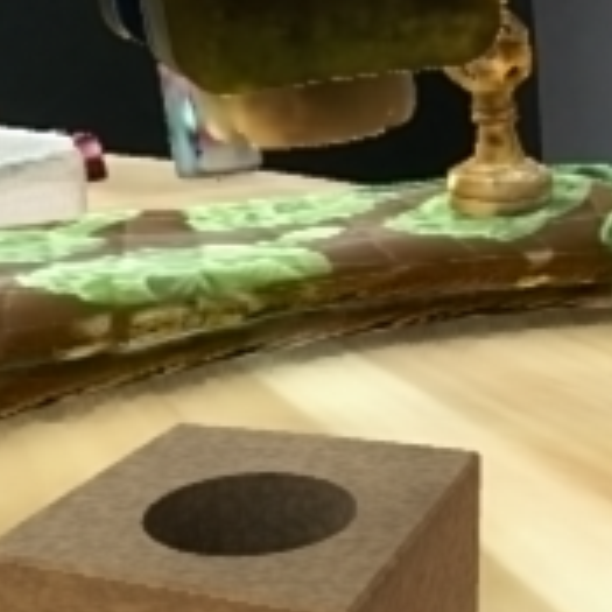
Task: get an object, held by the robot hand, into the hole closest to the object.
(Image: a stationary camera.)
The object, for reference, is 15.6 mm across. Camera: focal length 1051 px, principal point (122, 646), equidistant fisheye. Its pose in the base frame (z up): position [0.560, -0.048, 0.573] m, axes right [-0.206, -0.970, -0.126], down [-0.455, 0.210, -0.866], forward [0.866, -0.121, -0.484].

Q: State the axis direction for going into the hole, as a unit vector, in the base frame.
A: [0.00, 0.00, -1.00]
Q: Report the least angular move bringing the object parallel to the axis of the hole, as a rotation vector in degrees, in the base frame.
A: [7, 11, 0]
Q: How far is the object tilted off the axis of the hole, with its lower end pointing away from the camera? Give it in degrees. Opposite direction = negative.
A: 13
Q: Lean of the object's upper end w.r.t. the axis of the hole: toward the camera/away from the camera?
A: toward
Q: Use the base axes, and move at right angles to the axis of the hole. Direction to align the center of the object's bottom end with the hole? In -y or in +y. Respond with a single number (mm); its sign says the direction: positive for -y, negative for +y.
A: -8
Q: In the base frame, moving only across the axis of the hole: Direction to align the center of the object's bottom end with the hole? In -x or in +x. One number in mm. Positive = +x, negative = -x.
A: -2
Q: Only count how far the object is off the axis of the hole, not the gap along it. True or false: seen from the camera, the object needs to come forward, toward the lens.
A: True
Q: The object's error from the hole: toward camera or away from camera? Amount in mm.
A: Away from camera, 4 mm.
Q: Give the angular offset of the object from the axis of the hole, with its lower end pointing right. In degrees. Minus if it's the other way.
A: 3
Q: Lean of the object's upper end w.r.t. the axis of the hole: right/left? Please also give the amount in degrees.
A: left, 3°
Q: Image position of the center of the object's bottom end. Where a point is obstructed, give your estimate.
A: (311, 127)
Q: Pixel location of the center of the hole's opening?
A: (249, 510)
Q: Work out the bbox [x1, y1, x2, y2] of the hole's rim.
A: [142, 472, 357, 556]
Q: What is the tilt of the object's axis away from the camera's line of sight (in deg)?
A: 75°
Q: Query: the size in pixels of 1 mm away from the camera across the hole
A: 4.9
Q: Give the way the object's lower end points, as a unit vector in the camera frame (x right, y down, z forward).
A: [0.20, 0.73, 0.66]
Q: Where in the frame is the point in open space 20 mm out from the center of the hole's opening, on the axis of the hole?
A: (225, 254)
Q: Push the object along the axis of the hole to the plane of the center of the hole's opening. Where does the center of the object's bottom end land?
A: (337, 484)
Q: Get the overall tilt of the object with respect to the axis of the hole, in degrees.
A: 13°
